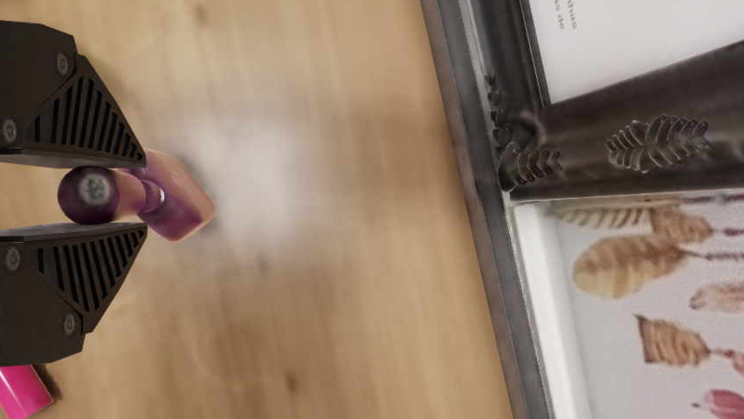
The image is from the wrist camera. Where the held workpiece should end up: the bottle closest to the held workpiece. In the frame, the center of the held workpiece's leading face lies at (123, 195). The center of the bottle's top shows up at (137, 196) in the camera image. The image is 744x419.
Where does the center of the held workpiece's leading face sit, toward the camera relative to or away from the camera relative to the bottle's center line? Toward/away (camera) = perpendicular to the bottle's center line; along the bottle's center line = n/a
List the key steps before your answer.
Leading end at (123, 195), bottle at (137, 196)
Gap along the axis ≈ 8.6 mm
Pushed straight on, it lands at (131, 195)
Its miss has a component of 5.5 px away from the camera
Scale that way ≈ 2.96 px/mm
Offset = 5.5 / 2.96 = 1.9 mm
So: Away

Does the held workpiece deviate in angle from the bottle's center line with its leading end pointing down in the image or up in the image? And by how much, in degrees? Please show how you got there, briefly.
Leading end at (123, 195)
30 mm back along its center line: (88, 195)
If it were straight, that would be at (87, 197)
The difference has a component of 2.0 px up in the image
At about 3.52 px/mm, that's 2.0 / 3.52 = 0.6 mm
Its back end leans asin(0.6 / 30) = 1° that way, so its leading end points down in the image
So: Down, 1 degree

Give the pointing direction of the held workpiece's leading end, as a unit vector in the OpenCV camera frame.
[-0.05, -0.04, 1.00]
